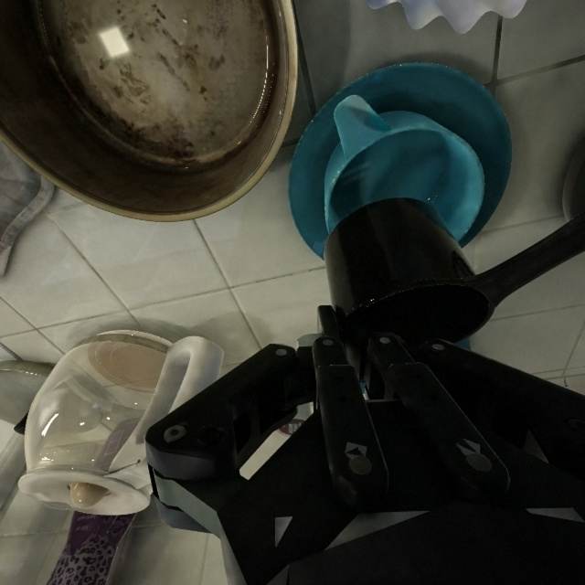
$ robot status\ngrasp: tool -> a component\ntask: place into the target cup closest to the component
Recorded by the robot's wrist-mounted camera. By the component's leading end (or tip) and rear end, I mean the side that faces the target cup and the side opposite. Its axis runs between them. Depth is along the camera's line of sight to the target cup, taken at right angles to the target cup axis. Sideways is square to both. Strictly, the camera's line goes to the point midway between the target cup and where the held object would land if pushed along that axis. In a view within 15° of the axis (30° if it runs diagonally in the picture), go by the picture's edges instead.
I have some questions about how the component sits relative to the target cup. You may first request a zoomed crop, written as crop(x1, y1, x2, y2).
crop(230, 90, 580, 440)
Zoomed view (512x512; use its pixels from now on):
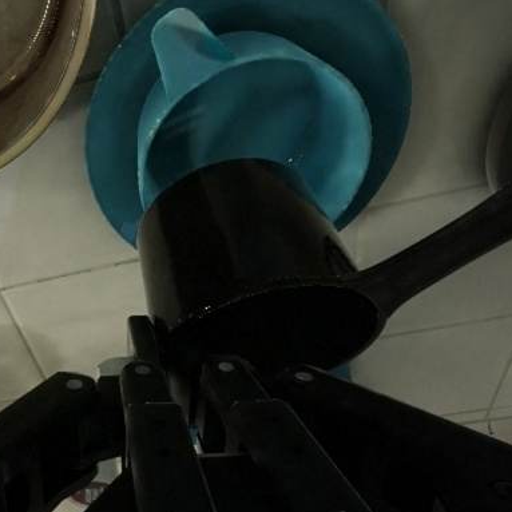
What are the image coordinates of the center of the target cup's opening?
(252, 175)
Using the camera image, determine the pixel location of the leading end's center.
(220, 223)
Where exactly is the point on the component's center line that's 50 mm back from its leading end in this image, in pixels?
(256, 325)
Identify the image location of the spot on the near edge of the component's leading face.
(192, 167)
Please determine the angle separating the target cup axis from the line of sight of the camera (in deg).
32 degrees
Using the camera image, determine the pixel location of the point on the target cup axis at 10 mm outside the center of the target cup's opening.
(258, 187)
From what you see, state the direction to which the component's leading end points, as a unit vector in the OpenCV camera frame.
[-0.10, -0.80, 0.59]
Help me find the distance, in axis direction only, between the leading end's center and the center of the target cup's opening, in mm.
15.2 mm
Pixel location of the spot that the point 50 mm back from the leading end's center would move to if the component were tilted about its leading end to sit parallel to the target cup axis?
(249, 304)
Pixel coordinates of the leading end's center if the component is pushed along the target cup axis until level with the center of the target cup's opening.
(213, 204)
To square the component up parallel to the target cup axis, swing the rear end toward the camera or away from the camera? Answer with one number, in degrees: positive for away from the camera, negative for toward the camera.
-14
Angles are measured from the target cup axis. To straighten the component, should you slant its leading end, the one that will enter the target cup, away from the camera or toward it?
away
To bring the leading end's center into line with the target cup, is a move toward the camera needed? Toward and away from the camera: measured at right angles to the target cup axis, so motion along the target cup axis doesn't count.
yes
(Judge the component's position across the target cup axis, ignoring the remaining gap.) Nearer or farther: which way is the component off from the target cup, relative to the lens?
Farther
